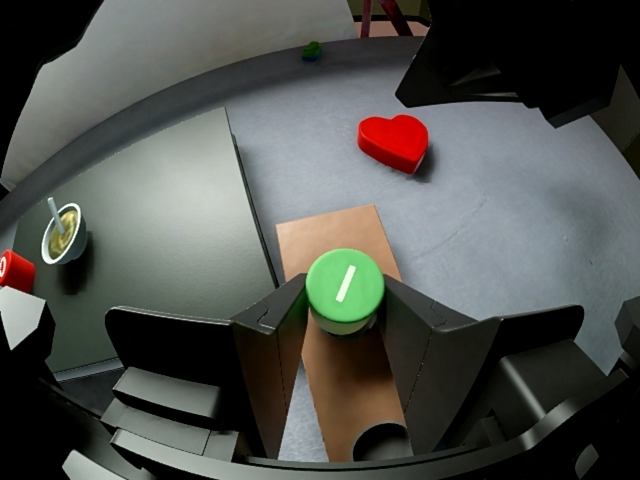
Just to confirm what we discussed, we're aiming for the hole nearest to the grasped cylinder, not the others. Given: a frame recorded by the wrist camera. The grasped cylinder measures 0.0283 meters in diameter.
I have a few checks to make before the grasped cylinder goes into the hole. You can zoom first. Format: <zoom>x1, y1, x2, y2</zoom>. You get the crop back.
<zoom>290, 250, 410, 370</zoom>
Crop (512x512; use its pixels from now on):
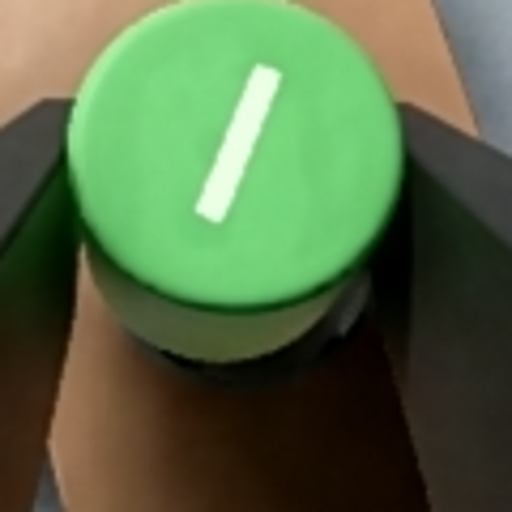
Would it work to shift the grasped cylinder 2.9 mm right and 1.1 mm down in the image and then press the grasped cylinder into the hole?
Not yet. Swing the grasped cylinder's tail end 3° down in the image, pivoting on its lower end. Then make that move, and guide it straight in.
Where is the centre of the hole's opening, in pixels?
(242, 246)
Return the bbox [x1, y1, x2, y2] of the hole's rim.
[107, 119, 374, 379]
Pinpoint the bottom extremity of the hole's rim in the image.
(246, 379)
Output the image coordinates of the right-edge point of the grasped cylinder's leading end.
(350, 227)
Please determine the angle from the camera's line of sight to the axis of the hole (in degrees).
12°
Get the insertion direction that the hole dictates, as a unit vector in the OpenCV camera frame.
[0.02, 0.44, 0.90]
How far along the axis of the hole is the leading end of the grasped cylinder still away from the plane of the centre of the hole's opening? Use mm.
Hard to tell when looking along the axis: about 0 to 10 mm. A side view would help.
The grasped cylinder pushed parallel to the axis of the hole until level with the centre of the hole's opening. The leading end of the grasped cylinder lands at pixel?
(216, 237)
